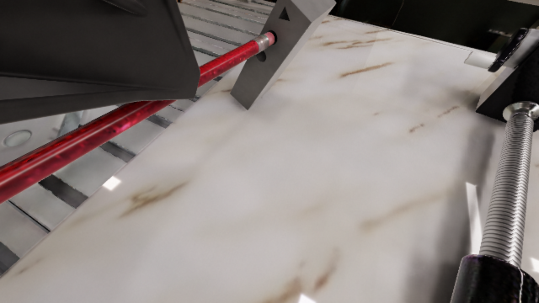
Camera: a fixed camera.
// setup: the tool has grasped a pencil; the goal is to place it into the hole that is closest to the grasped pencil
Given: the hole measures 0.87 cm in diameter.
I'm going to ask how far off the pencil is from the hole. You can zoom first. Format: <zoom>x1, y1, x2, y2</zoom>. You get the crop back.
<zoom>210, 0, 310, 100</zoom>
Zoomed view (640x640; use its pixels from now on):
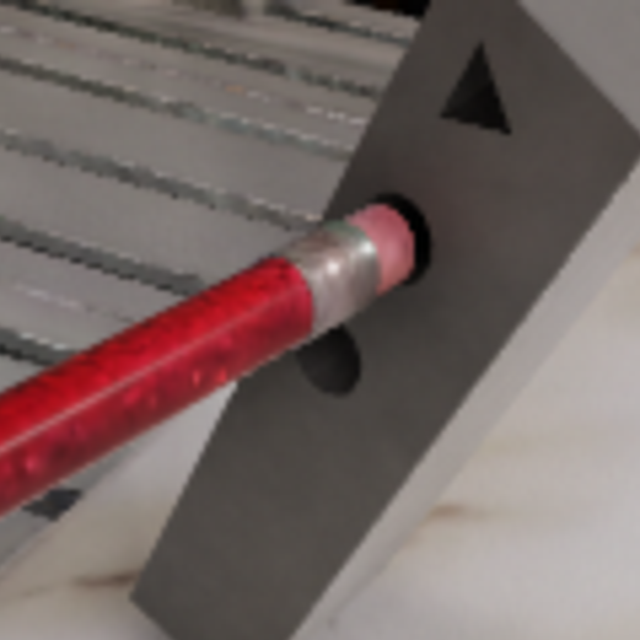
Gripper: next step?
Swing the pencil's rear end 3° down in the image and 2° away from the camera, pivoting on its leading end. Then push it straight in.
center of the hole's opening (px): (394, 240)
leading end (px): (388, 243)
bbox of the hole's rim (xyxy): [357, 191, 432, 287]
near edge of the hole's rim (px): (425, 218)
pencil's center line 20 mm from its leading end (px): (275, 305)
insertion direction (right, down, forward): [0.51, -0.66, 0.54]
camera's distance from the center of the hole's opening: 14.8 cm
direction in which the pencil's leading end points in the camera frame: [0.52, -0.62, 0.59]
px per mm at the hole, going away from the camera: 8.4
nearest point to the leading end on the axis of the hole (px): (389, 243)
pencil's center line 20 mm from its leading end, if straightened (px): (277, 321)
